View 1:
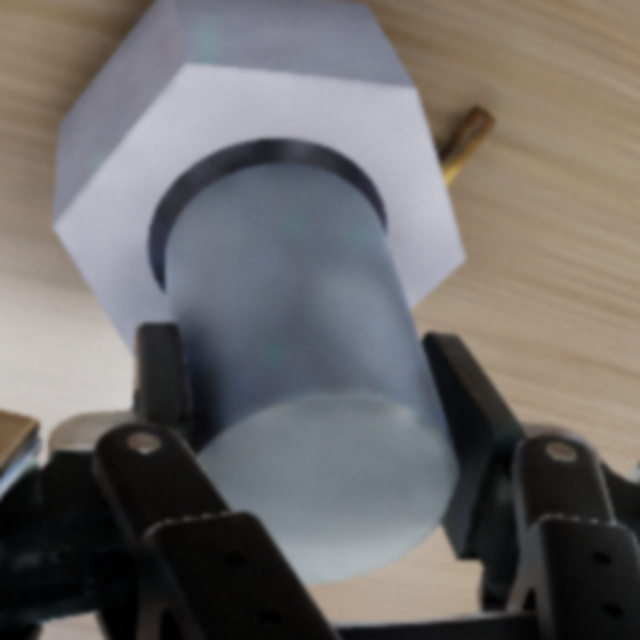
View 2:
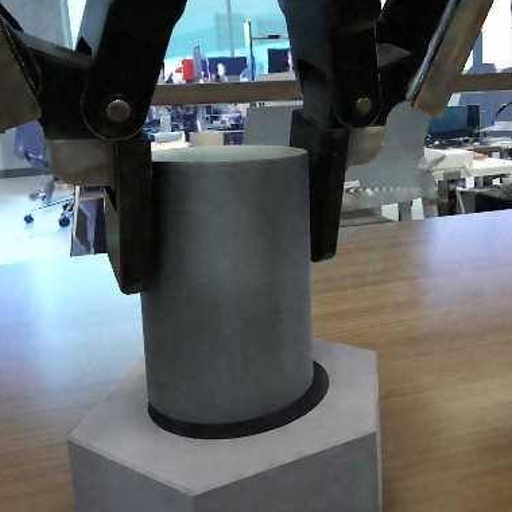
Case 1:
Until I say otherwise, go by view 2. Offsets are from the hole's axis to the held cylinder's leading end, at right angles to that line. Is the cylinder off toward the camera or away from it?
away

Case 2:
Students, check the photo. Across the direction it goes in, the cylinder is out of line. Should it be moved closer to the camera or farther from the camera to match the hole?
Closer

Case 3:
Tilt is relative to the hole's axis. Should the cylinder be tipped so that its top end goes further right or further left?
left

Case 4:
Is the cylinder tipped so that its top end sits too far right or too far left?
right

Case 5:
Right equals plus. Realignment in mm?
2.0 mm

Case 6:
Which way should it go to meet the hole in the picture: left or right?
Right
